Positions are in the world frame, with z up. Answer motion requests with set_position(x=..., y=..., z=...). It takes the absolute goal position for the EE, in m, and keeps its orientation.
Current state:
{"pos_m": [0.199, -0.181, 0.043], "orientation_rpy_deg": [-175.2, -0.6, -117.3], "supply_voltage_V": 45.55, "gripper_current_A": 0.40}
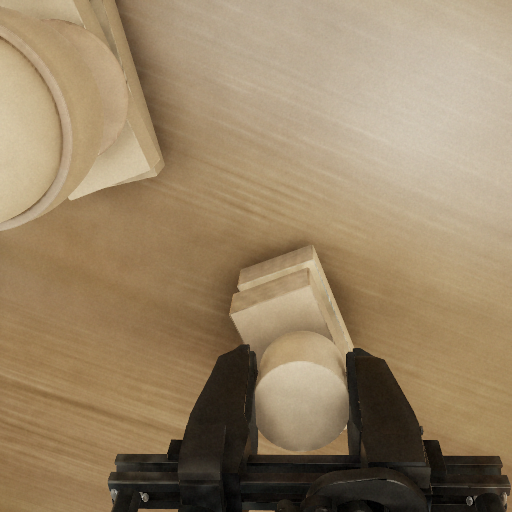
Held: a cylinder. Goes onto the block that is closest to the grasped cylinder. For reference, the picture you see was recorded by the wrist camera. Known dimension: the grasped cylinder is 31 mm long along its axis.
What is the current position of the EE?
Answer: [0.199, -0.181, 0.043]
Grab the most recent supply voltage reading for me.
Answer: 45.55 V
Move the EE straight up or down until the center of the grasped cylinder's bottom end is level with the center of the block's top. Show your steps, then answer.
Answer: Now at [0.199, -0.181, 0.043]
Move by [0.000, 0.000, -0.004]
x: 0.199 + 0.000 = 0.199
y: -0.181 + 0.000 = -0.181
z: 0.043 - 0.004 = 0.039
Answer: set_position(x=0.199, y=-0.181, z=0.039)
